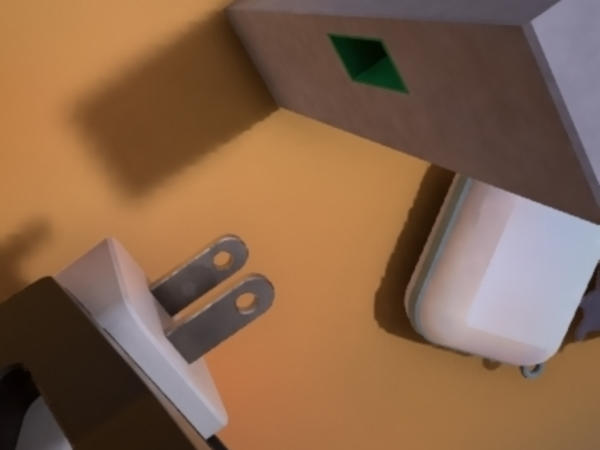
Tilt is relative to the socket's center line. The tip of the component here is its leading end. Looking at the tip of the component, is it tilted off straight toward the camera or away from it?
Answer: Toward
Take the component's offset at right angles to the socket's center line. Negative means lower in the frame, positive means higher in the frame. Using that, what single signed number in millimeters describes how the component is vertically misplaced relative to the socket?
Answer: -15.5 mm
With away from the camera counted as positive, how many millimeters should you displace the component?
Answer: 6.6 mm
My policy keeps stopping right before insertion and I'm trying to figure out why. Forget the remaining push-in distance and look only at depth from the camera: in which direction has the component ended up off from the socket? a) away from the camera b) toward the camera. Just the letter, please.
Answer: b
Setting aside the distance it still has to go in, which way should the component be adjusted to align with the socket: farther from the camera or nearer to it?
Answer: Farther
